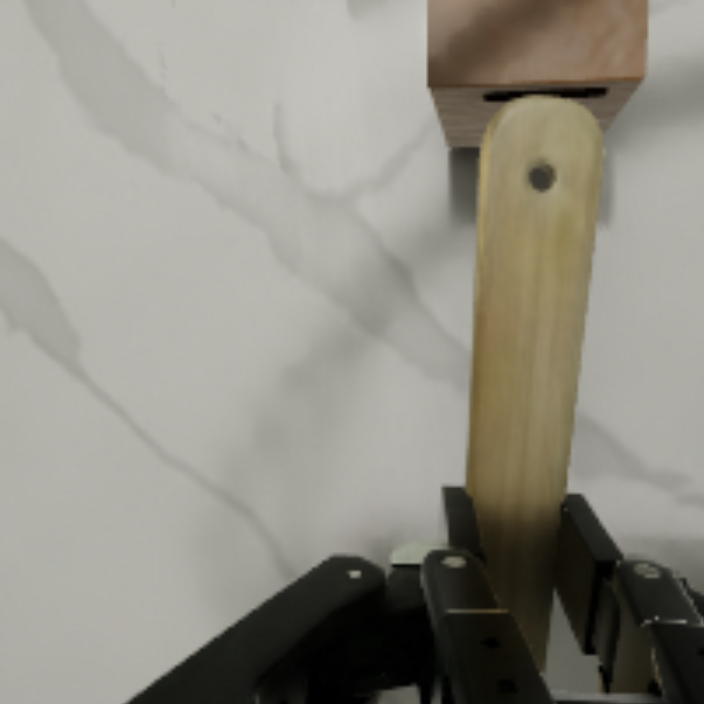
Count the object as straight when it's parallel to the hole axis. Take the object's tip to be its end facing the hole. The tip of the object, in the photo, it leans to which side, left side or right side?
right
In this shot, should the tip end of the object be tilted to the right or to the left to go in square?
It should be tilted to the left.
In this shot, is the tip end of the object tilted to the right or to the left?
It's tilted to the right.
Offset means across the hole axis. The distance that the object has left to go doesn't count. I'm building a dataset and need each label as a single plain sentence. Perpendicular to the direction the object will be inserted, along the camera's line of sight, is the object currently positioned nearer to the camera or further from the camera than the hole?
It is positioned nearer to the camera.
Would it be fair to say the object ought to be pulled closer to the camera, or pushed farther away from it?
pushed
